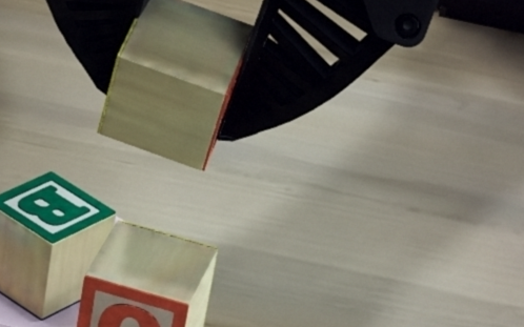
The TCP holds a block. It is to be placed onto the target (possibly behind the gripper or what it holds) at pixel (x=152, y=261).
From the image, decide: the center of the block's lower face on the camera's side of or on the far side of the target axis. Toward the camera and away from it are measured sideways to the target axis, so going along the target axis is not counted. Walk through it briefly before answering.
Lower end at (165, 118), target at (152, 261)
Gap along the axis ≈ 33.3 mm
Pushed straight on, it lands at (148, 220)
Its miss has a component of 39.3 px away from the camera
Scale that way ≈ 2.04 px/mm
Offset = 39.3 / 2.04 = 19.3 mm
Answer: far side
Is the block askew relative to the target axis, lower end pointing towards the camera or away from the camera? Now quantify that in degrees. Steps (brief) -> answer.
Lower end at (165, 118)
20 mm back along its center line: (181, 65)
If it were straight, that would be at (176, 53)
The difference has a component of 8.5 px towards the camera
At about 1.87 px/mm, that's 8.5 / 1.87 = 4.5 mm
Its tail end leans asin(4.5 / 20) = 13° that way, so its lower end points away from the camera
Answer: away, 13°
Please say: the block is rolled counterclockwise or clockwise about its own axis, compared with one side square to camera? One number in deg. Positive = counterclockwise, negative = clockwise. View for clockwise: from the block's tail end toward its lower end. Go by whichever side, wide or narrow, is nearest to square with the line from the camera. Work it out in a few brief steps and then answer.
Across its lower end, its midline runs from (112, 99) to (218, 137)
Square to the camera, that would run from (111, 102) to (219, 133)
So it's rolled about 5° clockwise
Answer: -5
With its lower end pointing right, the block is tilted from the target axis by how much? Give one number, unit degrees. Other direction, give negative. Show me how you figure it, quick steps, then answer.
Lower end at (165, 118)
20 mm back along its center line: (181, 65)
If it were straight, that would be at (176, 53)
The difference has a component of 6.4 px right
At about 3.82 px/mm, that's 6.4 / 3.82 = 1.7 mm
Its tail end leans asin(1.7 / 20) = 5° that way, so its lower end points left
Answer: -5
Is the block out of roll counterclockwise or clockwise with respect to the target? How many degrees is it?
counterclockwise, 2°
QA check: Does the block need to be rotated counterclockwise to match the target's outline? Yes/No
No
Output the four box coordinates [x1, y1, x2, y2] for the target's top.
[83, 218, 219, 305]
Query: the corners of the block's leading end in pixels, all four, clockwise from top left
(128, 65), (232, 103), (204, 172), (96, 133)
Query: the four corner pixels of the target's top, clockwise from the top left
(117, 218), (219, 247), (189, 305), (83, 275)
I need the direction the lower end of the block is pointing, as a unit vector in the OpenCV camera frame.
[-0.24, 0.67, 0.70]
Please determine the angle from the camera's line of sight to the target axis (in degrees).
56°
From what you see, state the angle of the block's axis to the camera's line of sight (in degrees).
46°
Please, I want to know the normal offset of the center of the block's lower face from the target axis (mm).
19.5 mm
